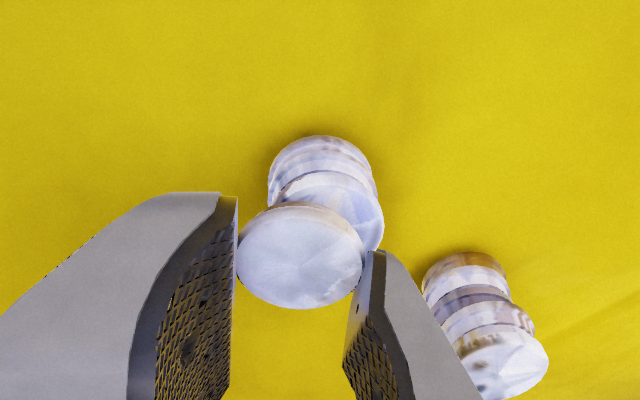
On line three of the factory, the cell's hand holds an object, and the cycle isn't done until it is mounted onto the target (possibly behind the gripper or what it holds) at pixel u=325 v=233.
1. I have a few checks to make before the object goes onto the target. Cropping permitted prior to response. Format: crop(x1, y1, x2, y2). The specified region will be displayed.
crop(140, 120, 420, 400)
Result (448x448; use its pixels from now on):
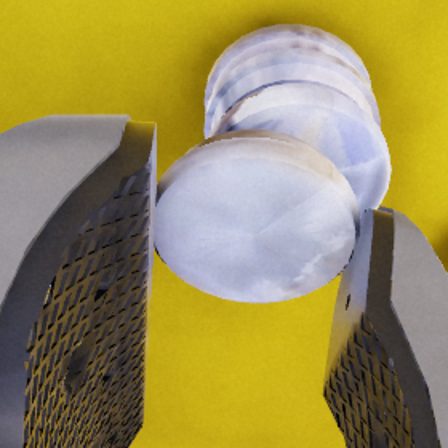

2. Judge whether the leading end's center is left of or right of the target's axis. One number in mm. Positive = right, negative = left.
-5.2

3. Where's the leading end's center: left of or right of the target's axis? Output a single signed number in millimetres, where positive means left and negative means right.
5.2

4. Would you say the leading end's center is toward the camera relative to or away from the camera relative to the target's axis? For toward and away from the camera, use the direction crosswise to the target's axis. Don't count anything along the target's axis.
Toward

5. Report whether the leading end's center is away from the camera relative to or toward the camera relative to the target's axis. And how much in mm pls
Toward, 0.9 mm

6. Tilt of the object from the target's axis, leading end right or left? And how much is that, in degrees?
Right, 3°

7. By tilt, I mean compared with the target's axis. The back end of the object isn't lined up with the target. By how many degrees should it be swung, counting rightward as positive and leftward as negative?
+3°

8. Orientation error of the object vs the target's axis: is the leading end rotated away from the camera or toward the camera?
Toward

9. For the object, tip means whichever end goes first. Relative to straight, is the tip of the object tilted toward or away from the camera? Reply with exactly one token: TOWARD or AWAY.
TOWARD

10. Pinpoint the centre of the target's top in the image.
(296, 181)

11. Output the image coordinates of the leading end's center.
(256, 200)

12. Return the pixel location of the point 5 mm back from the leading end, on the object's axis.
(254, 227)

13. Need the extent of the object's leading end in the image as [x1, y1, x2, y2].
[166, 127, 347, 262]

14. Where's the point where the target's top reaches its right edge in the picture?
(392, 179)

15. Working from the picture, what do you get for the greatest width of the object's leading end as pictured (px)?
181 px

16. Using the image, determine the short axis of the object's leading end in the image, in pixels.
133 px

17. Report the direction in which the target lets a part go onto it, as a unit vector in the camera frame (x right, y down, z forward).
[-0.02, -0.57, 0.82]

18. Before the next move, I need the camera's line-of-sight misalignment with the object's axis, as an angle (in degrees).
43°

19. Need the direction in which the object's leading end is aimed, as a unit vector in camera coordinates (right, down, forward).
[0.02, -0.60, 0.80]

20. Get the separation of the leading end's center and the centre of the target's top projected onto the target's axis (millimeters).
4.9 mm

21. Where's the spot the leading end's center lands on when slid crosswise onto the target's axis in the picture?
(297, 204)

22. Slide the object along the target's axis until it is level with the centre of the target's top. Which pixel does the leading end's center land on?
(257, 176)
